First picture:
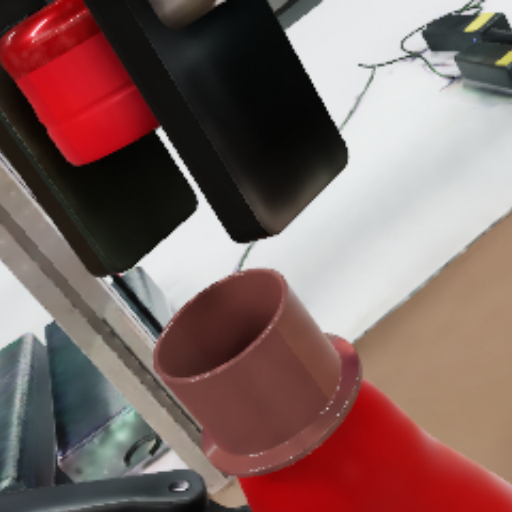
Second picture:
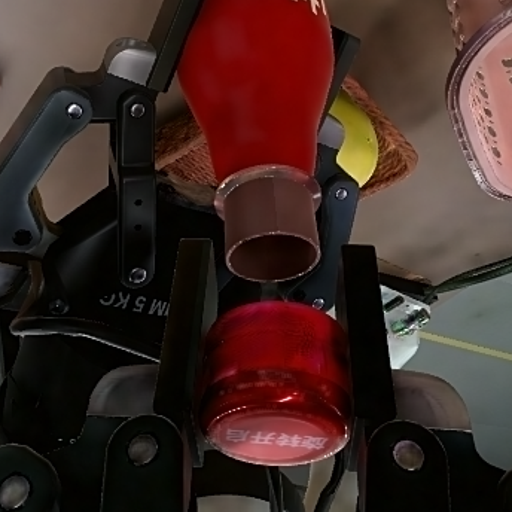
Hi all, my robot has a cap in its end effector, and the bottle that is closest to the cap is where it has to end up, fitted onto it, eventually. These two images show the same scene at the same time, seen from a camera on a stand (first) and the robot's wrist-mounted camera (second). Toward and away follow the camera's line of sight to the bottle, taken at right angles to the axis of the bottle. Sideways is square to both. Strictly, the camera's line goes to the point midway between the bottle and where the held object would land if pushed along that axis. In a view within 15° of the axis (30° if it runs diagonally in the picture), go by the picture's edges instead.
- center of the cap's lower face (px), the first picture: (154, 111)
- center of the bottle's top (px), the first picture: (218, 321)
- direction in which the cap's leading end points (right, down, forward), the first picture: [0.49, 0.79, 0.38]
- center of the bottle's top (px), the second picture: (273, 258)
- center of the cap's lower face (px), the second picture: (276, 341)
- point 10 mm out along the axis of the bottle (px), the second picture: (276, 295)
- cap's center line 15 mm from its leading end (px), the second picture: (276, 415)
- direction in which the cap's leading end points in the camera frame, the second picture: [0.04, -0.66, 0.75]
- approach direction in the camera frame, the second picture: [-0.05, -0.76, 0.65]
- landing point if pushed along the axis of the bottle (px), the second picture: (265, 225)
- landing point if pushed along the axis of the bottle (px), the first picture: (255, 254)

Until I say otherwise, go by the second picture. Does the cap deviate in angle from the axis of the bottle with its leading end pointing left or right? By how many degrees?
right, 5°

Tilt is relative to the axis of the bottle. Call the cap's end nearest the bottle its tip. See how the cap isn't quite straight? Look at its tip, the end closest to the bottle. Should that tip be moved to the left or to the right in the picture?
Left

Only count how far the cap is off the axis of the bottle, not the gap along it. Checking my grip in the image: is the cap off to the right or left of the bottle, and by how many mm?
Left, 1.1 mm

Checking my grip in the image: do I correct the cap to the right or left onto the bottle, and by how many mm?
Right, 1.1 mm

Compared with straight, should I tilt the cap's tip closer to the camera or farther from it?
Closer to the camera.

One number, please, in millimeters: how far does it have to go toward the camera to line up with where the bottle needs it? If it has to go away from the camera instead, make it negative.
-15.0 mm

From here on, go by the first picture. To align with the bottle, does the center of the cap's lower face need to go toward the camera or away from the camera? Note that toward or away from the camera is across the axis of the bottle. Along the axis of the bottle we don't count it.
toward

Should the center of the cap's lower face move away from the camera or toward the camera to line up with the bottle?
toward

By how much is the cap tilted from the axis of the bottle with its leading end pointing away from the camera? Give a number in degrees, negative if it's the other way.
-9

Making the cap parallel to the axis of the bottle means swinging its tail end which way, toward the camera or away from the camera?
toward
